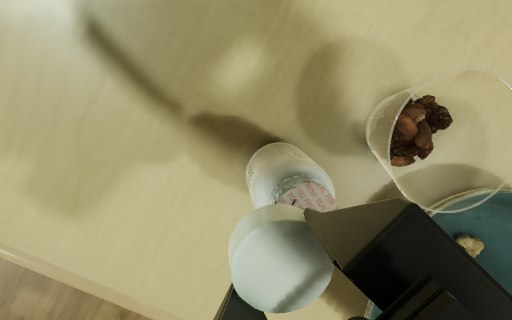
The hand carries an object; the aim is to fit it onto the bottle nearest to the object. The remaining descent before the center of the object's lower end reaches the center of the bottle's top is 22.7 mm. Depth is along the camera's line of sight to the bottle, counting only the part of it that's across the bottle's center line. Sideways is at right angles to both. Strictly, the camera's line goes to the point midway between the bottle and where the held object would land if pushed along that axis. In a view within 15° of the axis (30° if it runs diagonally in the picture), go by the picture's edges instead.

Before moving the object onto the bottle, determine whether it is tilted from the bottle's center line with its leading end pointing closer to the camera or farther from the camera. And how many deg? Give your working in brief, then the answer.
Leading end at (276,248)
10 mm back along its center line: (280,259)
If it were straight, that would be at (280,259)
The difference has a component of 0.4 px farther from the camera
At about 2.05 px/mm, that's 0.4 / 2.05 = 0.2 mm
Its back end leans asin(0.2 / 10) = 1° that way, so its leading end points closer to the camera
So: 1 degree closer
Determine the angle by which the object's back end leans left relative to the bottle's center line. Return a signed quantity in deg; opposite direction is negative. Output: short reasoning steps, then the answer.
Leading end at (276,248)
10 mm back along its center line: (280,259)
If it were straight, that would be at (280,259)
The difference has a component of 0.1 px right
At about 2.3 px/mm, that's 0.1 / 2.3 = 0.0 mm
Its back end leans asin(0.0 / 10) = 0° that way
So: 0
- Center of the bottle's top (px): (307,216)
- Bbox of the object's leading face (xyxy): [228, 203, 322, 290]
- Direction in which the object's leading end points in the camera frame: [-0.12, -0.24, 0.96]
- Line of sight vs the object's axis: 31 degrees
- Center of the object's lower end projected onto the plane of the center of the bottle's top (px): (268,227)
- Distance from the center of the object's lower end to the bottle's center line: 21.3 mm
